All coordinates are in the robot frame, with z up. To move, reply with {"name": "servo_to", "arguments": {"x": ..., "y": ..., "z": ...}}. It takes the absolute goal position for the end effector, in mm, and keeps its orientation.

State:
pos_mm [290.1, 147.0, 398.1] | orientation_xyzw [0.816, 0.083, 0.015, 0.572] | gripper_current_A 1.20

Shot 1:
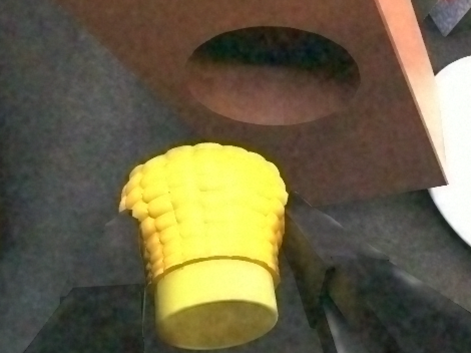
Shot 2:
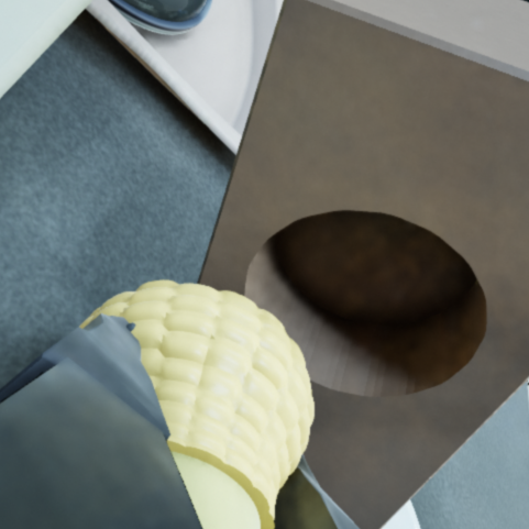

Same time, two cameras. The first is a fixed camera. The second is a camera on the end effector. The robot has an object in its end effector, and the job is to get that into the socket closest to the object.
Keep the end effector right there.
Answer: {"name": "servo_to", "arguments": {"x": 290.1, "y": 147.0, "z": 398.1}}
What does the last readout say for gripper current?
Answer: 1.20 A
